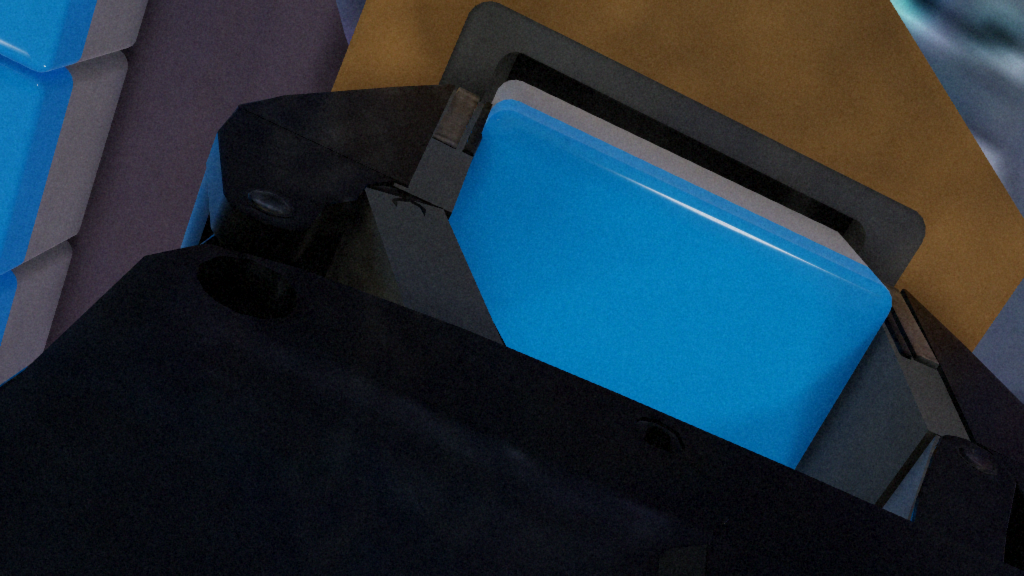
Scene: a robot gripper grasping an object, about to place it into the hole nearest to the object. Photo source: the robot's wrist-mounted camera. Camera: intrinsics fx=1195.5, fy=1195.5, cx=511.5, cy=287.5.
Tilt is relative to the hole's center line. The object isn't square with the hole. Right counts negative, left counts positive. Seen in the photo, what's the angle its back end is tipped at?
-8.7°
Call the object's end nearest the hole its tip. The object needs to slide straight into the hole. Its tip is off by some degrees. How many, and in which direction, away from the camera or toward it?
5.5 degrees, away from the camera.
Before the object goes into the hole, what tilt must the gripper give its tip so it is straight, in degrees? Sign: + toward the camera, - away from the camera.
+5.5°
